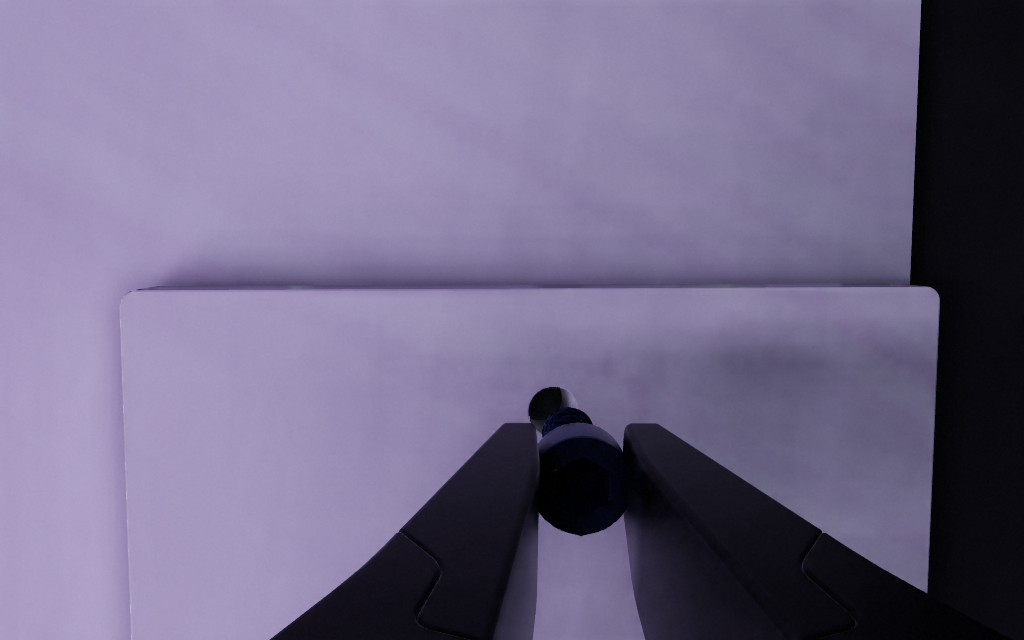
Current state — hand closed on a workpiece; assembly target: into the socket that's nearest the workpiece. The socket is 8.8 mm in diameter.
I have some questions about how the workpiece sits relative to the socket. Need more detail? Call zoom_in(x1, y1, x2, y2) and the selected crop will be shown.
zoom_in(480, 340, 710, 570)
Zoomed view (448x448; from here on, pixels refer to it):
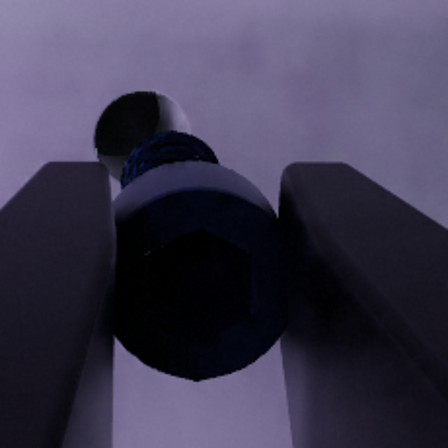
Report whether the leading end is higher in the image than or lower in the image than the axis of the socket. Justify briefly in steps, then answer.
Leading end at (171, 179), socket at (142, 138)
Gap along the axis ≈ 25.7 mm
Pushed straight in, it lands at (115, 121)
Its miss has a component of 17.3 px toward the top of the picture
Scale that way ≈ 10.59 px/mm
Offset = 17.3 / 10.59 = 1.6 mm
Final answer: higher
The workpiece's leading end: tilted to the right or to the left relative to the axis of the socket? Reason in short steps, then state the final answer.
Leading end at (171, 179)
20 mm back along its center line: (189, 250)
If it were straight, that would be at (232, 242)
The difference has a component of 42.2 px to the left
At about 14.69 px/mm, that's 42.2 / 14.69 = 2.9 mm
Its tail end leans asin(2.9 / 20) = 8° that way, so its leading end points to the right
Final answer: right
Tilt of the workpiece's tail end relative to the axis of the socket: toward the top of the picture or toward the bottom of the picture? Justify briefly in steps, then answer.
Leading end at (171, 179)
20 mm back along its center line: (189, 250)
If it were straight, that would be at (232, 242)
The difference has a component of 7.8 px toward the bottom of the picture
At about 14.76 px/mm, that's 7.8 / 14.76 = 0.5 mm
Its tail end leans asin(0.5 / 20) = 1° that way, so its leading end points toward the top of the picture
Final answer: down
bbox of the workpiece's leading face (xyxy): [120, 129, 221, 228]
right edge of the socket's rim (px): (188, 137)
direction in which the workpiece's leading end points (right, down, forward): [0.00, -0.11, 0.99]
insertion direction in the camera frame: [-0.14, -0.08, 0.99]
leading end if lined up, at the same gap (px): (203, 199)
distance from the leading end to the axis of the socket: 3.0 mm
